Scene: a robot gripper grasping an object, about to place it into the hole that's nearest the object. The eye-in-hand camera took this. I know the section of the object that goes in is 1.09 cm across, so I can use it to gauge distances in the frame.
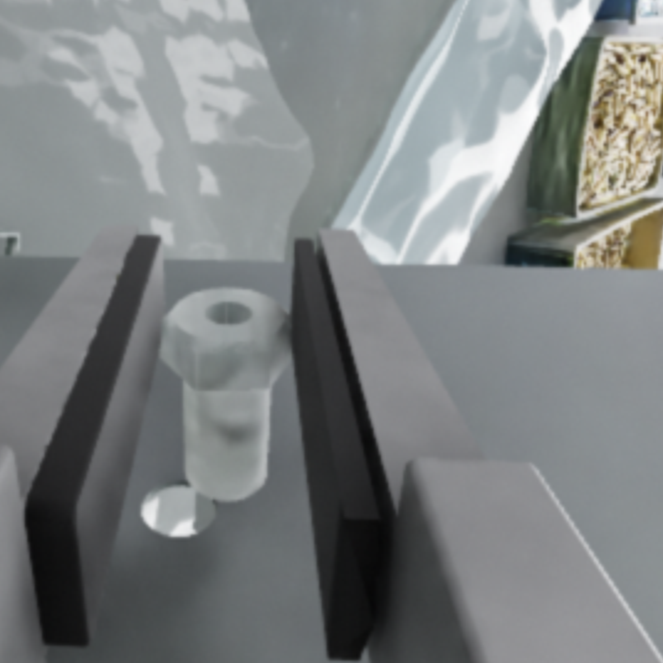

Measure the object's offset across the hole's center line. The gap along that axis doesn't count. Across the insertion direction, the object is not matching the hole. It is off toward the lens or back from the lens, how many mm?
Toward the lens, 5.6 mm.

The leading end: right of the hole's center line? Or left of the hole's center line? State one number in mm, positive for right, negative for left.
6.7

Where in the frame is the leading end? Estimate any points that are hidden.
(225, 475)

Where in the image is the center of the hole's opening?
(179, 508)

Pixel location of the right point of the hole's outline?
(217, 507)

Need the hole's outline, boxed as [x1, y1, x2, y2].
[141, 481, 217, 537]

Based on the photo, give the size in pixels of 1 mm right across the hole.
6.6

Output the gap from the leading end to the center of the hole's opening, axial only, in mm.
11.4 mm

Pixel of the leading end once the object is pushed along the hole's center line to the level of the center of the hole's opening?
(225, 536)

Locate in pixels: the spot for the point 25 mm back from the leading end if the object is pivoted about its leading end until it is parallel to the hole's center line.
(227, 313)
